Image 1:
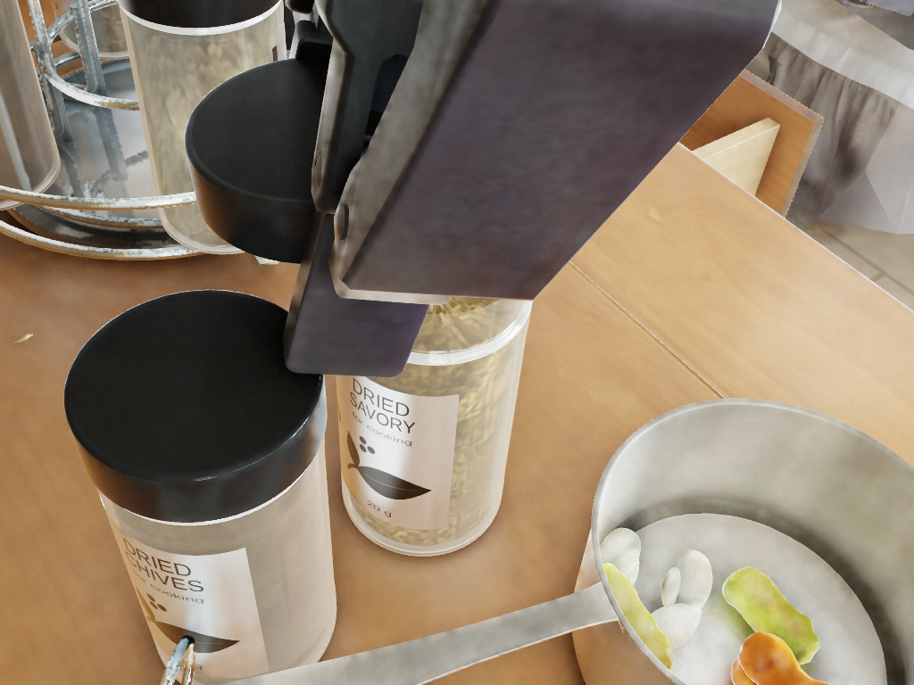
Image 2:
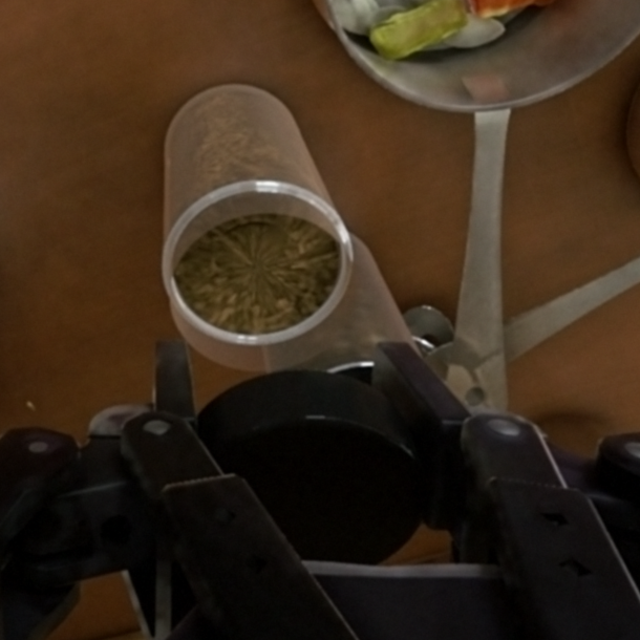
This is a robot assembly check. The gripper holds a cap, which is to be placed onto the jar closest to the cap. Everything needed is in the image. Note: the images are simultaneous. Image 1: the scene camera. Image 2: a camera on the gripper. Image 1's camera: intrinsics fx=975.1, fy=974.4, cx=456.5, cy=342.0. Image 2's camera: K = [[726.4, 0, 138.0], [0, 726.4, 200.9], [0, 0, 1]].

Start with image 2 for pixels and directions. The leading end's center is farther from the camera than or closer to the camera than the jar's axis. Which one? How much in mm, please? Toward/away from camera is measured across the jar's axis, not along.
Farther, 23.2 mm

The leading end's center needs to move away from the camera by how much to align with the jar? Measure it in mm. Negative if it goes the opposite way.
-23.2

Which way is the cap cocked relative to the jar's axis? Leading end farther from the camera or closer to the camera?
Closer
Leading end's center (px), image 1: (321, 181)
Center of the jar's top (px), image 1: (432, 283)
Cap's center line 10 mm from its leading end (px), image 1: (316, 135)
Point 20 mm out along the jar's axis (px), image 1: (436, 210)
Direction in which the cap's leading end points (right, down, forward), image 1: [-0.01, 0.68, 0.73]
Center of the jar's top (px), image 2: (257, 270)
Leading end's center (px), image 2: (295, 455)
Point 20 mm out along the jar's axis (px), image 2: (267, 321)
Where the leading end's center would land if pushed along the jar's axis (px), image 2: (273, 352)
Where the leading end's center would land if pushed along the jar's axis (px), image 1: (329, 311)

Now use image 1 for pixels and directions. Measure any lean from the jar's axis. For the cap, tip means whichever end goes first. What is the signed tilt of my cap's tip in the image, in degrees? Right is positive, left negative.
3°

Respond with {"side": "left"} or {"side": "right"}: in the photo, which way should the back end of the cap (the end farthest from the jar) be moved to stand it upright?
{"side": "right"}
